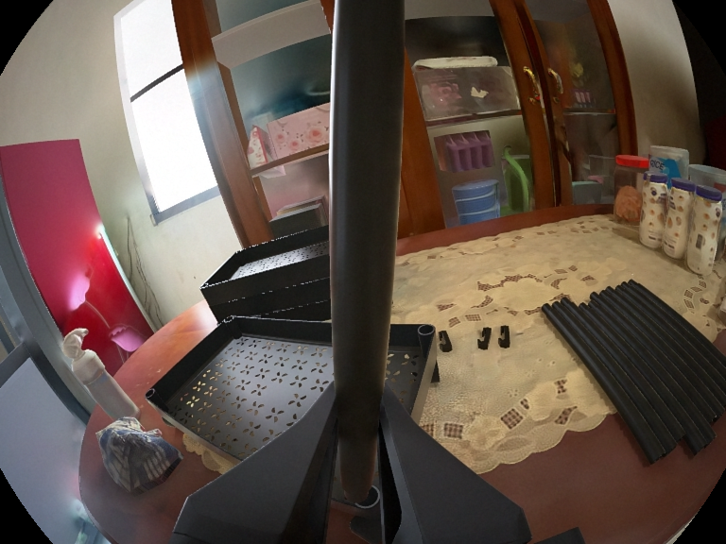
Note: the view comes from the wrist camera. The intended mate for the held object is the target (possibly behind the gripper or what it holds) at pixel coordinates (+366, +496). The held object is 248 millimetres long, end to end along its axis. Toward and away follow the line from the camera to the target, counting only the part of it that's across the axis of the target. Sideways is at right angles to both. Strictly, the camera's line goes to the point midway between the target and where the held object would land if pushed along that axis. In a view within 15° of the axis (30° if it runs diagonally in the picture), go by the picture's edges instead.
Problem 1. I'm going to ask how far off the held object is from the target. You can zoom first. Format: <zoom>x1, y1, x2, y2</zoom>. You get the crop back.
<zoom>300, 444, 400, 544</zoom>
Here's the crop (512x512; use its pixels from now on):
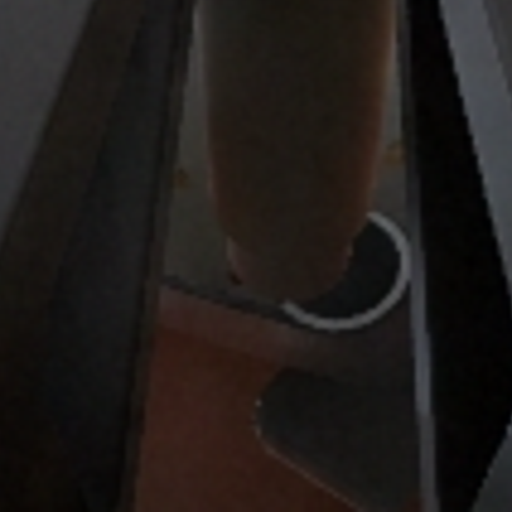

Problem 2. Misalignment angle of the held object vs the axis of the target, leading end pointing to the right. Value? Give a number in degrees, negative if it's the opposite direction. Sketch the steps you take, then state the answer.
Leading end at (289, 253)
50 mm back along its center line: (294, 51)
If it were straight, that would be at (143, 64)
The difference has a component of 129.5 px to the right
At about 11.08 px/mm, that's 129.5 / 11.08 = 11.7 mm
Its tail end leans asin(11.7 / 50) = 14° that way, so its leading end points to the left
Final answer: -14
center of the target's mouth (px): (340, 267)
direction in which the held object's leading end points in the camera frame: [-0.03, 0.92, 0.39]
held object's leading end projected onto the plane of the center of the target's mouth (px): (314, 282)
